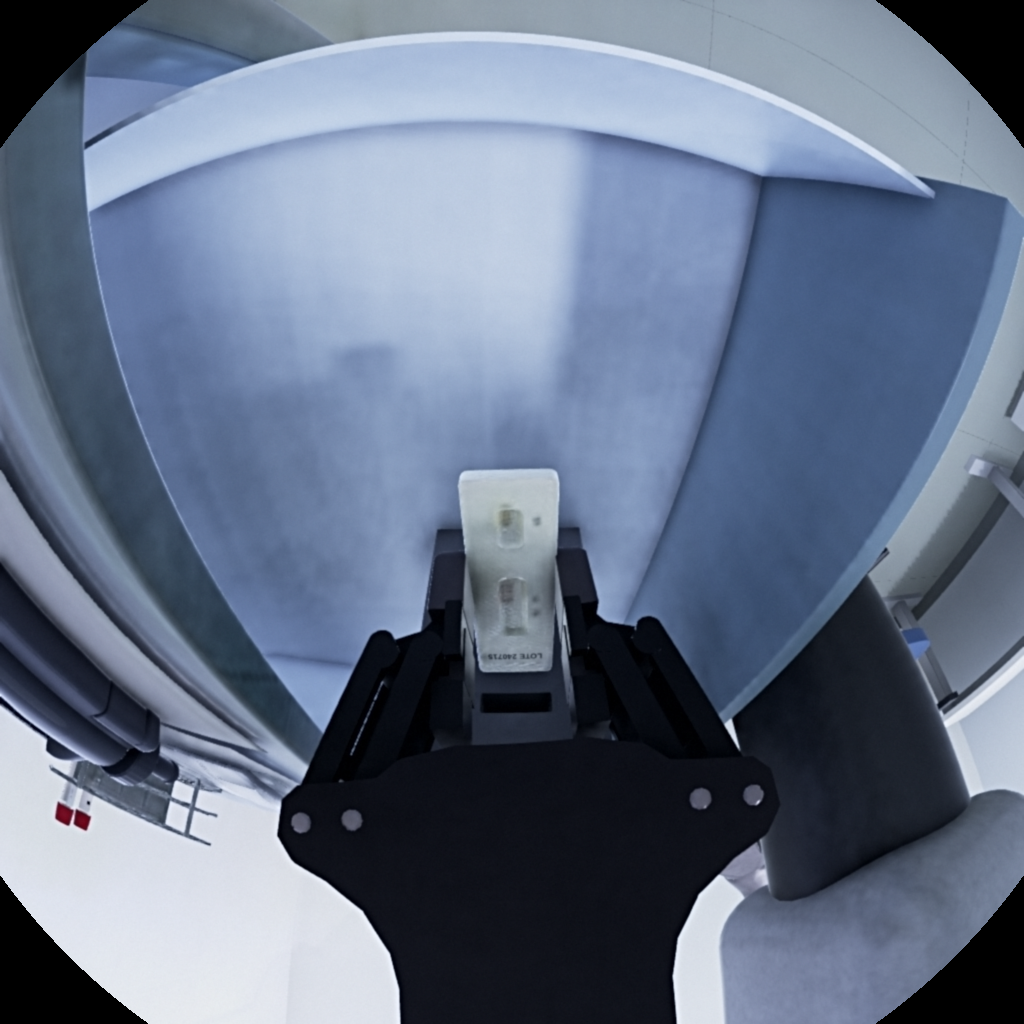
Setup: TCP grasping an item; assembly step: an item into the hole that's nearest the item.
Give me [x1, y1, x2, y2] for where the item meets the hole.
[390, 450, 730, 790]
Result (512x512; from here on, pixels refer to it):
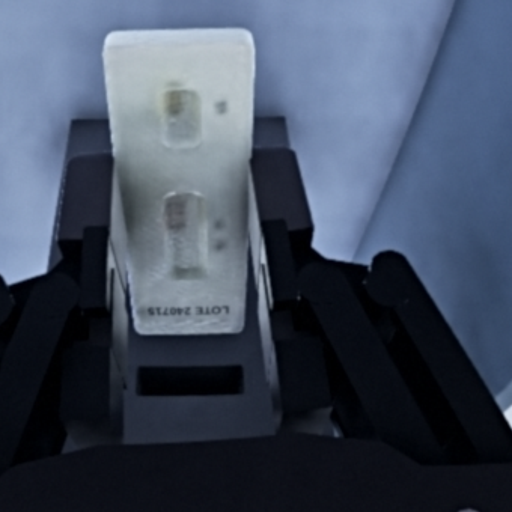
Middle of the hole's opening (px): (189, 380)
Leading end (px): (189, 325)
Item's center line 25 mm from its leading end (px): (186, 243)
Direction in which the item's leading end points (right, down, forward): [0.03, 0.86, 0.51]
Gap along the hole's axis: 22.4 mm
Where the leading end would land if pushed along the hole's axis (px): (189, 368)
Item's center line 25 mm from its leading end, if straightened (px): (188, 261)

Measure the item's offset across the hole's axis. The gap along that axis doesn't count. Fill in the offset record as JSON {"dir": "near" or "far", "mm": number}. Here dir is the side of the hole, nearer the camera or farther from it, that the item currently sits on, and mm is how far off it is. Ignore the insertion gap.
{"dir": "far", "mm": 3.3}

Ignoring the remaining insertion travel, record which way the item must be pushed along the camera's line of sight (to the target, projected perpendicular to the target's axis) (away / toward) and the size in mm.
Toward, 3.3 mm

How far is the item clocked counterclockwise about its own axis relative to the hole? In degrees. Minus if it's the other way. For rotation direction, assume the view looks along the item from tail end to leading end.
0

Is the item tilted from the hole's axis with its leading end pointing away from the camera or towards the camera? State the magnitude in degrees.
10° towards

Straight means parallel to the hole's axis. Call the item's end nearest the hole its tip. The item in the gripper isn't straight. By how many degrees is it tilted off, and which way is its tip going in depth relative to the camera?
10°, tip toward the camera

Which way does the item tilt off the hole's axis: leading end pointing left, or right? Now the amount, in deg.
1° right

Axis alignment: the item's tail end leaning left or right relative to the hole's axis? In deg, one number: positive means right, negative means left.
-1

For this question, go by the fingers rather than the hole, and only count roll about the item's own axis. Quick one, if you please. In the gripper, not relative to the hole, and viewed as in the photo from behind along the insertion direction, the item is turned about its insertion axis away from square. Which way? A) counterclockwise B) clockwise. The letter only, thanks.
B

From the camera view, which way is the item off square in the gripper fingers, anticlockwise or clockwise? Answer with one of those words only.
clockwise
